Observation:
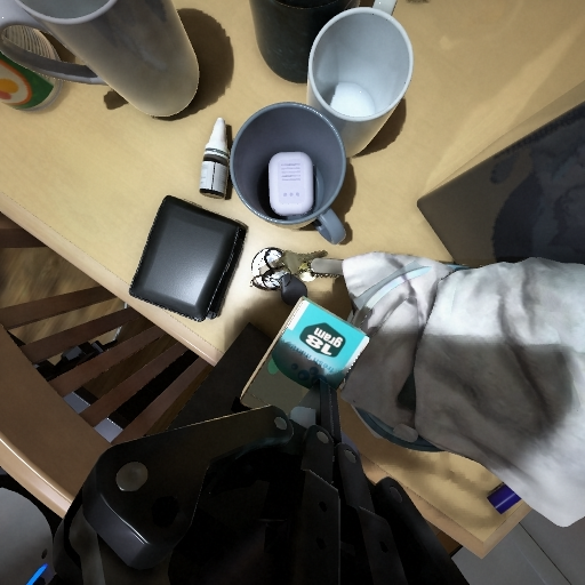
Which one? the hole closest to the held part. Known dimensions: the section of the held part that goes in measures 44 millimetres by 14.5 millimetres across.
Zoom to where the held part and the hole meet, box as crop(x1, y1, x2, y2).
crop(180, 280, 390, 490)
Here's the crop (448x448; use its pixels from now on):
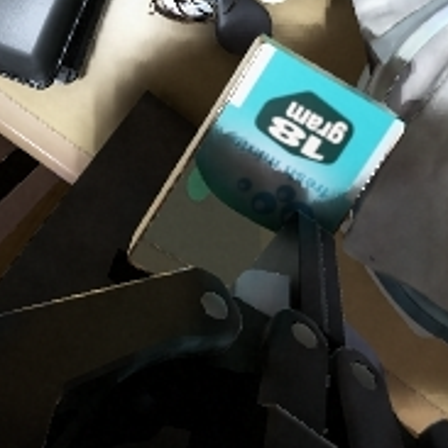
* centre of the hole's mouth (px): (175, 306)
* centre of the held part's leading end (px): (196, 285)
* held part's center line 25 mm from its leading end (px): (243, 210)
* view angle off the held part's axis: 62°
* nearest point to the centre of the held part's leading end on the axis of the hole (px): (198, 279)
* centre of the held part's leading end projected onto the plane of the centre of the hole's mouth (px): (173, 313)
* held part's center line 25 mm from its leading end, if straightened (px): (252, 218)
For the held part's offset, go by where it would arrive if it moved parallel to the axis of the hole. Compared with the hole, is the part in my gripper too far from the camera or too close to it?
It's too close to the camera.
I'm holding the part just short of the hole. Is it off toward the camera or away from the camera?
It's off toward the camera.
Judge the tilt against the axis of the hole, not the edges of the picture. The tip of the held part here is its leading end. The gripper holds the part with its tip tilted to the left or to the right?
The tip is tilted to the right.
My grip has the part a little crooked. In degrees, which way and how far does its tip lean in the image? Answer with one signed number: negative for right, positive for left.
-7°
